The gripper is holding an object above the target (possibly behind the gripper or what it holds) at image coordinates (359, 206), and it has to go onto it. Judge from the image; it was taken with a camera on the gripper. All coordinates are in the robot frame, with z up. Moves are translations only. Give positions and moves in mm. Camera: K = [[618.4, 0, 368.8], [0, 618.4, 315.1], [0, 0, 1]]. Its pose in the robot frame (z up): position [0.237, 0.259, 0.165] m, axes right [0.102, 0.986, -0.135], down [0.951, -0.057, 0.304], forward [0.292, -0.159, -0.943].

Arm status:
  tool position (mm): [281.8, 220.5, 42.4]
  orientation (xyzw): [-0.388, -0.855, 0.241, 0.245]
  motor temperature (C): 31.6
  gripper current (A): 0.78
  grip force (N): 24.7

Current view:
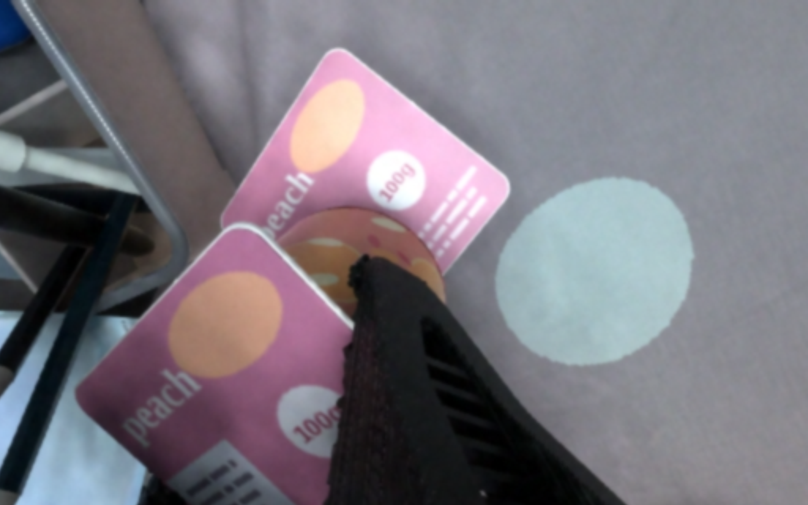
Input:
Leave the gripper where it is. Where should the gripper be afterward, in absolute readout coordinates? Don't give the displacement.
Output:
[281.8, 220.5, 42.4]
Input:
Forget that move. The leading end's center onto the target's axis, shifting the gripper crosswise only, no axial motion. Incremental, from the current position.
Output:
[-20.7, 0.2, 0.0]
